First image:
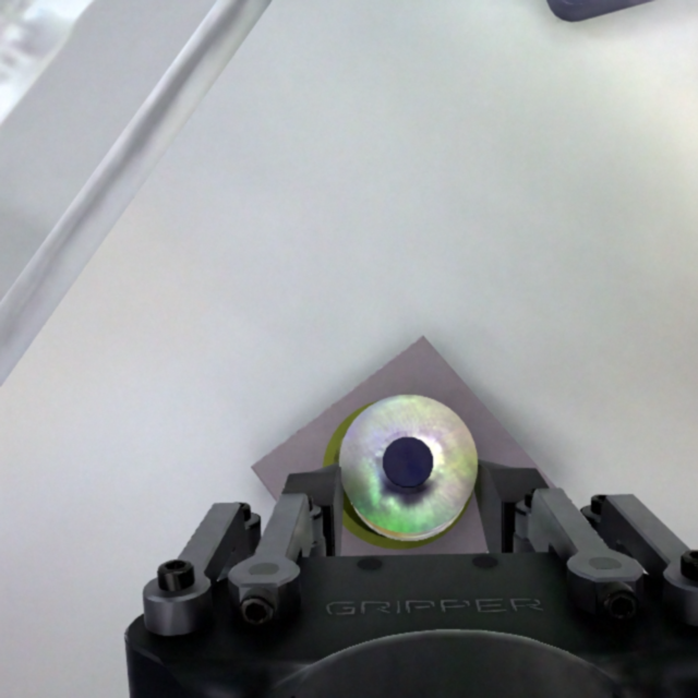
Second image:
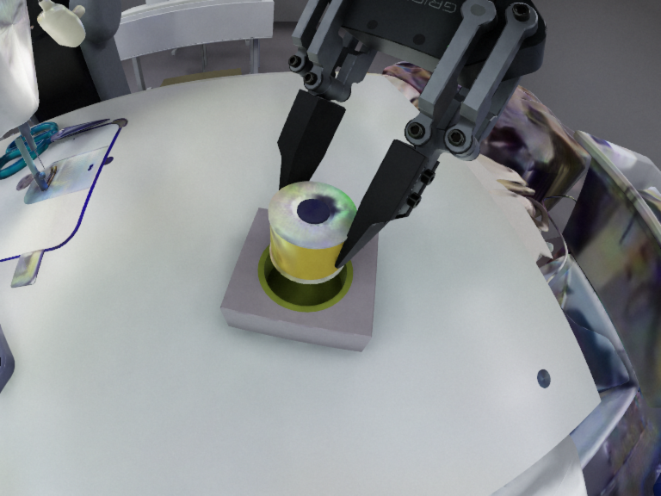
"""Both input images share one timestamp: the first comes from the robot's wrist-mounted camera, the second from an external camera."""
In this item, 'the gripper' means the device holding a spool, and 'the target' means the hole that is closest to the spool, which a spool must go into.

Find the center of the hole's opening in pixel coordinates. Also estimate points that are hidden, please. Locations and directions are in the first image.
(398, 471)

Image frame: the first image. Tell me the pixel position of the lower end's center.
(407, 477)

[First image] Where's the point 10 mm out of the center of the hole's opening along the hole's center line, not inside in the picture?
(398, 465)

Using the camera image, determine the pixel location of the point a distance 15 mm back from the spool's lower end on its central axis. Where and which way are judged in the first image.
(407, 469)

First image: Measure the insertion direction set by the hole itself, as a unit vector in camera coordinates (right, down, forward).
[0.06, 0.33, 0.94]

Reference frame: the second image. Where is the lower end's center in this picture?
(308, 251)

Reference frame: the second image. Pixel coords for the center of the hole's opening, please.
(305, 268)

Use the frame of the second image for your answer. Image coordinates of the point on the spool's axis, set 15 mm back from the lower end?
(310, 231)

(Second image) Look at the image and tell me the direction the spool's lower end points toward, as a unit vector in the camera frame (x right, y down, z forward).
[-0.14, 0.60, 0.79]

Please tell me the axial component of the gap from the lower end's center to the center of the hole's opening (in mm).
8.5 mm

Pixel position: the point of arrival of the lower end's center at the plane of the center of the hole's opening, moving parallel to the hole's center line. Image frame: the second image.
(307, 260)

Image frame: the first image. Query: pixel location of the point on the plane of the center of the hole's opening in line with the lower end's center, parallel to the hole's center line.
(407, 482)

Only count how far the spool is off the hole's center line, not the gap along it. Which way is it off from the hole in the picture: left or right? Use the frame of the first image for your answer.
Right

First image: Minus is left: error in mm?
2.8 mm

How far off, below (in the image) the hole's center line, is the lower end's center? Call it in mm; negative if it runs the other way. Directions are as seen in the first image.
+3.7
